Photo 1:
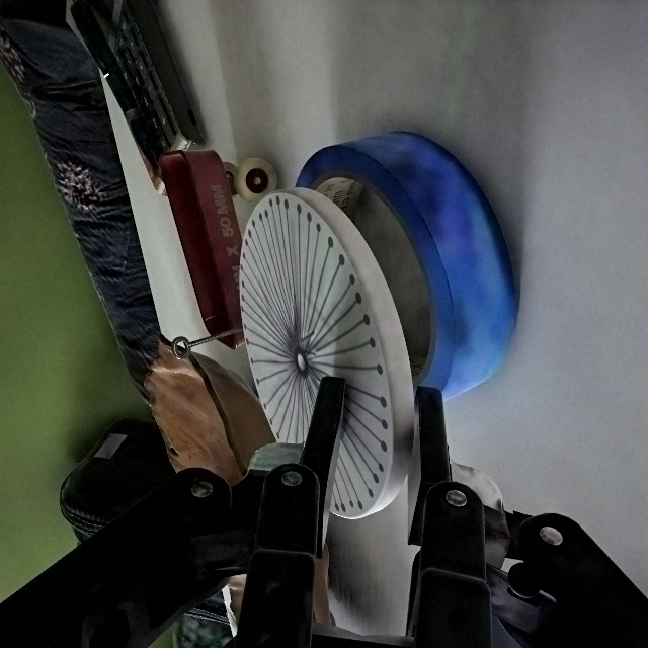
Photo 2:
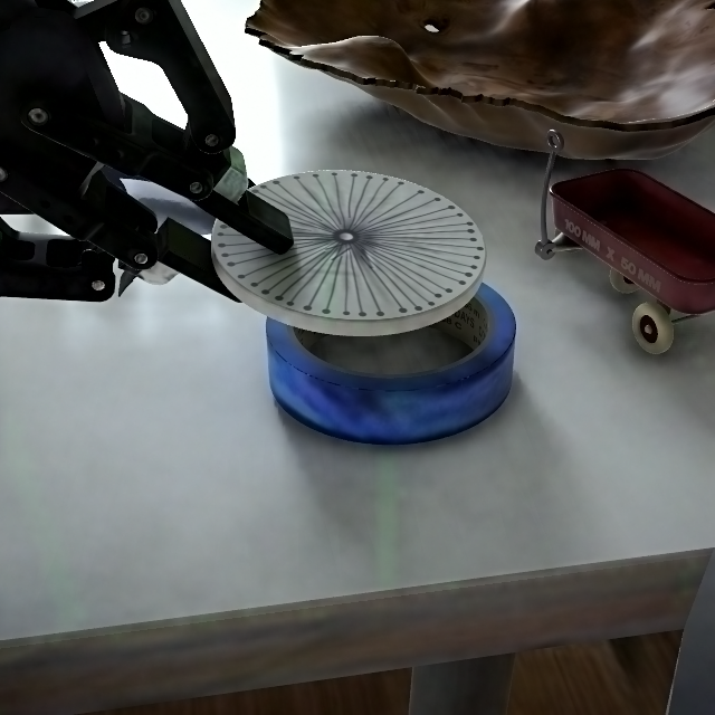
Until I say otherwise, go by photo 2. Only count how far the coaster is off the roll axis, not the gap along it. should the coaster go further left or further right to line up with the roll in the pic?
further right
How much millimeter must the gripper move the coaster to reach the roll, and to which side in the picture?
16.0 mm to the right
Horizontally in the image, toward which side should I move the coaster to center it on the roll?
The right.
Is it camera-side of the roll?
No.
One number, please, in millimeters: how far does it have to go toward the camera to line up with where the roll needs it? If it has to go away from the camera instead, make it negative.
+5.8 mm
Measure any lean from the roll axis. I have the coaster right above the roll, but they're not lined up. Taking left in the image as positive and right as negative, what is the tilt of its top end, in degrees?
-5°
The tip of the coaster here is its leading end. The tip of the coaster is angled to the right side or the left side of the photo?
It is angled to the left side.
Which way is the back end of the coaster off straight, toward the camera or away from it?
Toward the camera, by 5°.
